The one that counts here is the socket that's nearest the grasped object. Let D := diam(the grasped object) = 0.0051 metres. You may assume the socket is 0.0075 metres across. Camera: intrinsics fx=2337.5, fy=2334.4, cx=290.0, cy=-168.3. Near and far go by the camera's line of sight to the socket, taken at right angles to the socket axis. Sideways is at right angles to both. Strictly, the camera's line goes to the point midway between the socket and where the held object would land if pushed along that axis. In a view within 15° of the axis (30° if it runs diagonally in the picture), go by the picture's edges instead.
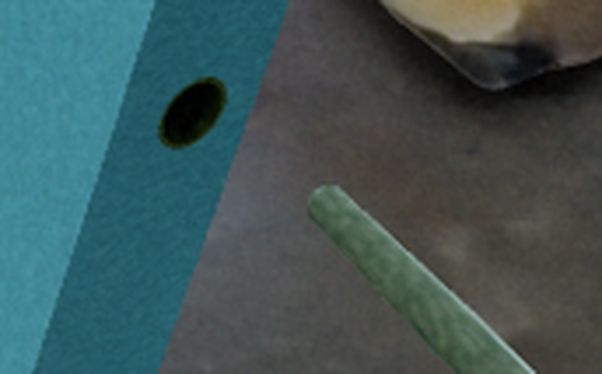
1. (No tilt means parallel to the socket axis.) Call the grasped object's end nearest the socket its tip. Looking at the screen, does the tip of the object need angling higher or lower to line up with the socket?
Lower

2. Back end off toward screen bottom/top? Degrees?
Toward screen bottom, 3°

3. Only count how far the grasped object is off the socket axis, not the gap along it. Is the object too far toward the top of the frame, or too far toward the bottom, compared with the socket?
Too far toward the top

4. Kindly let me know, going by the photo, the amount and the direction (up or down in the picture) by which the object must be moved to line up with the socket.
Down, 2.1 mm

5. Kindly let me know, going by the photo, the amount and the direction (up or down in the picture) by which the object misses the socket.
Up, 2.1 mm
